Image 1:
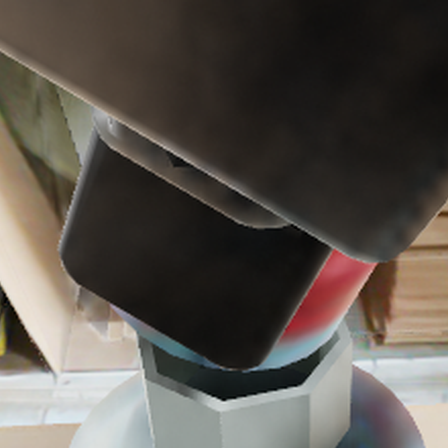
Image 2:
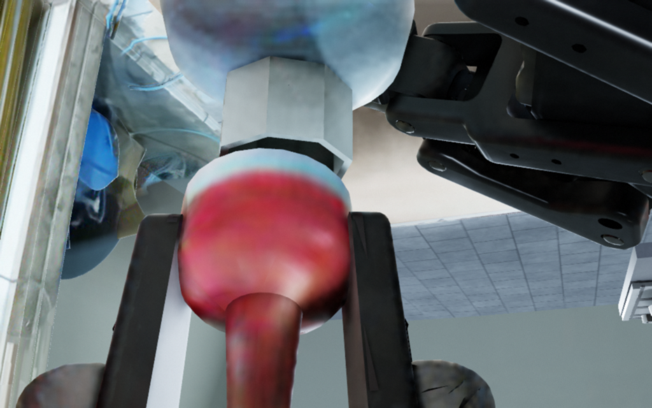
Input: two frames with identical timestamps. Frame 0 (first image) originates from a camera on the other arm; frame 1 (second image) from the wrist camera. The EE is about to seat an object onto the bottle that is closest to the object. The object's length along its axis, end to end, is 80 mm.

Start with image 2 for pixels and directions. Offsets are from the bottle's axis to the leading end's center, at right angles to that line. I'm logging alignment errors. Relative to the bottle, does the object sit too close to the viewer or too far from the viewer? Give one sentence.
It sits too far from the viewer.
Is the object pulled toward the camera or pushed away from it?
pushed
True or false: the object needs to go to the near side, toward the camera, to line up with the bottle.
True
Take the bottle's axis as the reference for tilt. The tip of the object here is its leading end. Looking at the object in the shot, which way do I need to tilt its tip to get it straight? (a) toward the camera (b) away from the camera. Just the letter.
a
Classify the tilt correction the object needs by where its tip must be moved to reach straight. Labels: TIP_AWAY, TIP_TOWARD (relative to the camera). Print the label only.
TIP_TOWARD
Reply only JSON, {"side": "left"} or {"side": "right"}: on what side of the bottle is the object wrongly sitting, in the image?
{"side": "left"}
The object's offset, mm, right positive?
-2.4 mm
